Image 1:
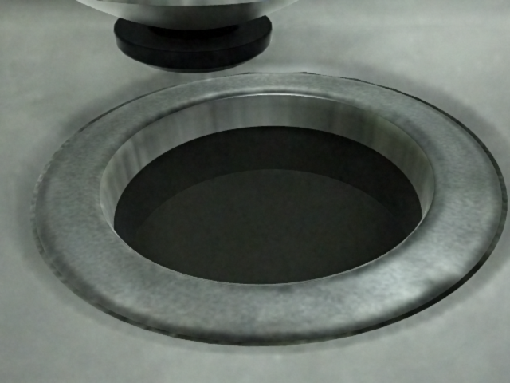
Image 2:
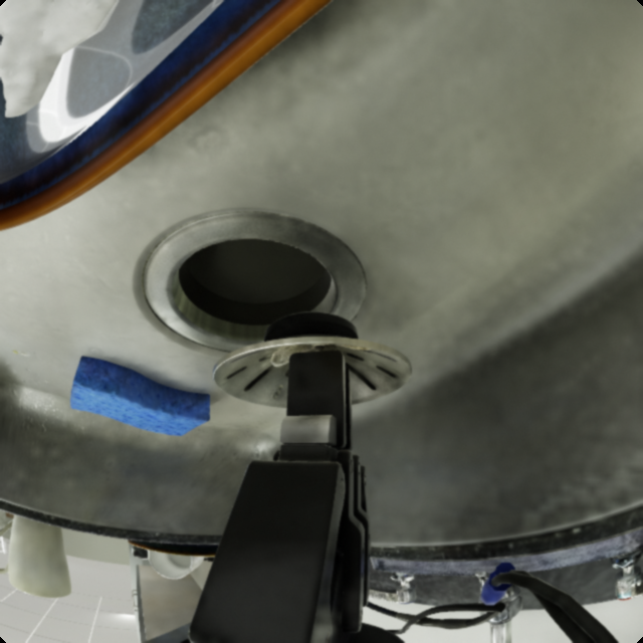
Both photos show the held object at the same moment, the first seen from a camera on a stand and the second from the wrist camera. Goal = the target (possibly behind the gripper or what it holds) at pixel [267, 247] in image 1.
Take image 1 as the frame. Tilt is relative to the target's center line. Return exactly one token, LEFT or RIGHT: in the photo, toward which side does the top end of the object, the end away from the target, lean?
RIGHT

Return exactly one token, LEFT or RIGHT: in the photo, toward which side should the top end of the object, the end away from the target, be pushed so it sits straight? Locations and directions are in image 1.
LEFT

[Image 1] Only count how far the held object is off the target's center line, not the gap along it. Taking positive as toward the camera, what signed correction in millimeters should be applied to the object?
+24 mm

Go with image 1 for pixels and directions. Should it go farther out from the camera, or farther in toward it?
Farther in toward the camera, 24 mm.

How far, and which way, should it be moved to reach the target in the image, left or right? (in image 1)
16 mm right

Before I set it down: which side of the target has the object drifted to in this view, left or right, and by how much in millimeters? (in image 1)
Left, 16 millimeters

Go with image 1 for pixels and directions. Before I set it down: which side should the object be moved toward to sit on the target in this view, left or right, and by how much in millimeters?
Right, 16 millimeters
